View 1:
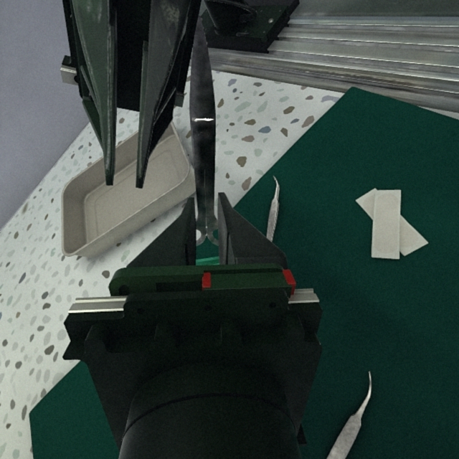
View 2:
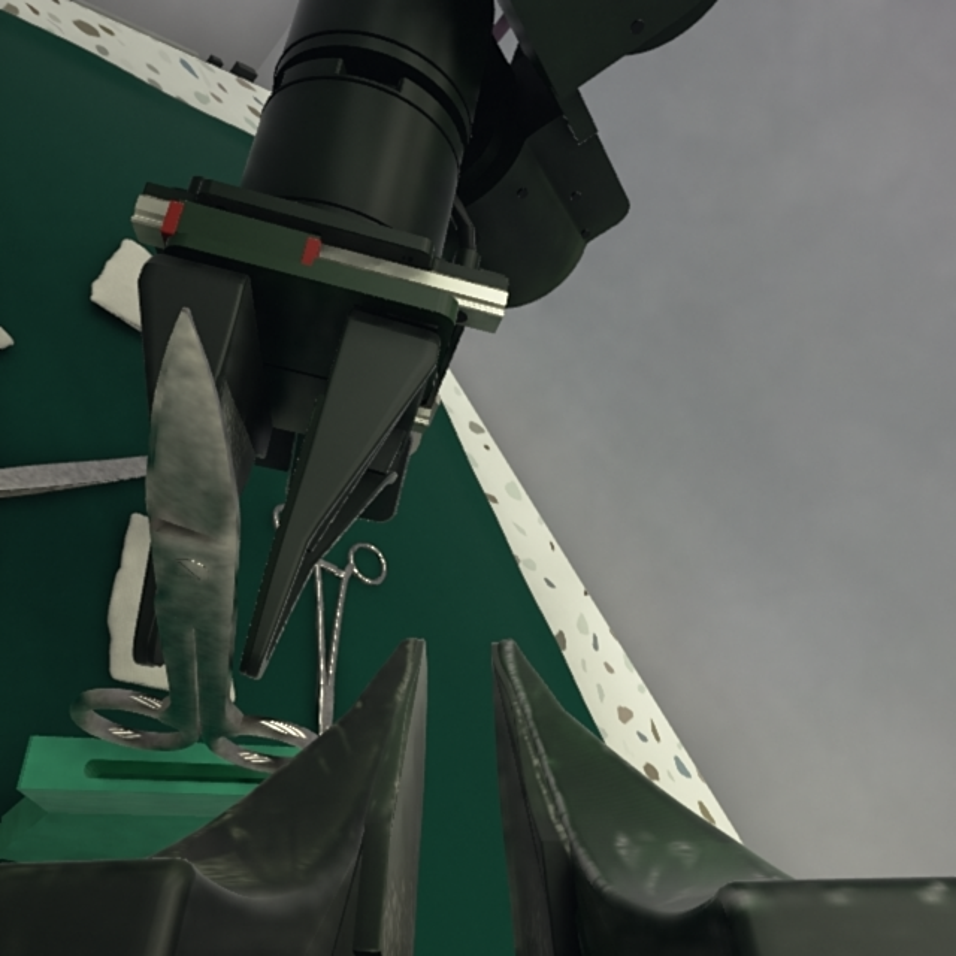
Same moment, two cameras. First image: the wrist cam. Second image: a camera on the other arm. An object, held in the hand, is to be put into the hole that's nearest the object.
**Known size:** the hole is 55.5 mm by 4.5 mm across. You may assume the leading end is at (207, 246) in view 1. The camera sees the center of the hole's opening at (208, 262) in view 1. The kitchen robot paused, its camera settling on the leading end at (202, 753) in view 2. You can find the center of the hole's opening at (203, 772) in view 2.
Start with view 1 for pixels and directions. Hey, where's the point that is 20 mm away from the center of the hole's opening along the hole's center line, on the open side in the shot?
(207, 246)
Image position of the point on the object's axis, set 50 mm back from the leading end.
(205, 197)
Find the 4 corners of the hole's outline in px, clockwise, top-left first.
(173, 265), (240, 255), (241, 259), (174, 270)
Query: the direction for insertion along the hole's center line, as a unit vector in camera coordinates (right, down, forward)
[-0.02, 0.73, 0.69]
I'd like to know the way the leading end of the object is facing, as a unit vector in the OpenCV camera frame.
[-0.04, 0.66, 0.75]
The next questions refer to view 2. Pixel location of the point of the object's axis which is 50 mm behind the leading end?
(199, 670)
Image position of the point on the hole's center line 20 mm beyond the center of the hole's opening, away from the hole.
(201, 756)
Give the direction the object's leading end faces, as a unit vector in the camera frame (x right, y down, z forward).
[-0.26, 0.57, 0.78]
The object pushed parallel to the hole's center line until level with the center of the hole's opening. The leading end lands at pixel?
(204, 770)
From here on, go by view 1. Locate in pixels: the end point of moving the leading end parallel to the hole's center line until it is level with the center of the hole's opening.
(208, 263)
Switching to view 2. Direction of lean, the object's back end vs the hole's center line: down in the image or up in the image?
Up
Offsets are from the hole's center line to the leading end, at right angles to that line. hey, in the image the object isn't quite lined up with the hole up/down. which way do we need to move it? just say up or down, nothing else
down
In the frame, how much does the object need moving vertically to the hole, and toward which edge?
0.6 mm, toward the bottom edge
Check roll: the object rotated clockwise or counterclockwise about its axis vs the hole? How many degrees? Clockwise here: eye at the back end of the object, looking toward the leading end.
Clockwise, 8 degrees
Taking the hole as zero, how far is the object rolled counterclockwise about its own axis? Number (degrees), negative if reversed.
-8
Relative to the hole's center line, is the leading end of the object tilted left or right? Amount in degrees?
0 degrees
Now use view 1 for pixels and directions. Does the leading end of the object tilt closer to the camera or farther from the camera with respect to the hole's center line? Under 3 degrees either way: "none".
Farther
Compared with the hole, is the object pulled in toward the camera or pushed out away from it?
Pulled in
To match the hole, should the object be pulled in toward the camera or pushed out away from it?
Pushed out
